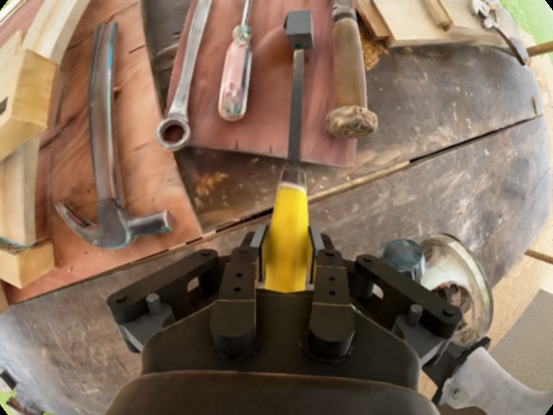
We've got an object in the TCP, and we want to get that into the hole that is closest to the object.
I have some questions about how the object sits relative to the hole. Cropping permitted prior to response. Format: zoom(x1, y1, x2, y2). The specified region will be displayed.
zoom(250, 10, 350, 110)
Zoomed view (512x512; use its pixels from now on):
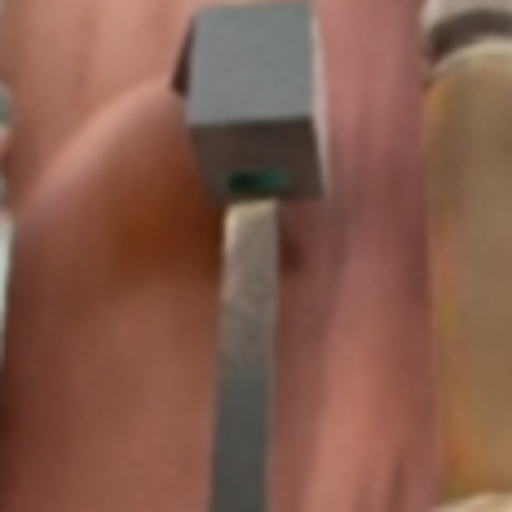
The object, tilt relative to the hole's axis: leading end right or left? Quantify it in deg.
0.0°
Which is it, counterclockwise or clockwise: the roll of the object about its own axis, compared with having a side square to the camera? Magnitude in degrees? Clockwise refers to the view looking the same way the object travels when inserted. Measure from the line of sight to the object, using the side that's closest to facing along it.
Unclear from this view: probably between 11.0° counterclockwise and 42.0° counterclockwise. I'd look again from closer, or from another side.
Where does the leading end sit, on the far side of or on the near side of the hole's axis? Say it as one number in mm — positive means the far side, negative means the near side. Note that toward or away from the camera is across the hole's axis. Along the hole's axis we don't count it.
1.5
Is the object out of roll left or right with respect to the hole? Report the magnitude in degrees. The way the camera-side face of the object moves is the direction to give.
Unclear from this view: somewhere between 23.0° left and 8.0° right. I'd look again from closer, or from another side.
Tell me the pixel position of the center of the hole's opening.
(254, 181)
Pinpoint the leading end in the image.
(252, 203)
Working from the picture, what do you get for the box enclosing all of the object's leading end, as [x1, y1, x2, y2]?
[228, 197, 277, 208]
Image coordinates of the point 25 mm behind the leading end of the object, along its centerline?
(248, 305)
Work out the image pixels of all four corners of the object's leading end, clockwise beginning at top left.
(228, 205), (276, 197), (277, 201), (229, 208)
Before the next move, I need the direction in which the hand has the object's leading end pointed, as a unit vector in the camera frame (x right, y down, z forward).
[0.07, -0.99, 0.12]
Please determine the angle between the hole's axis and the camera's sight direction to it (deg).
42.0
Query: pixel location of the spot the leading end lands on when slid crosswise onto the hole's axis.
(254, 197)
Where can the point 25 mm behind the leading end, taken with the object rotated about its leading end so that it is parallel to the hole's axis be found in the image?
(248, 303)
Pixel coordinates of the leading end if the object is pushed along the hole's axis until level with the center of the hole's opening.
(253, 187)
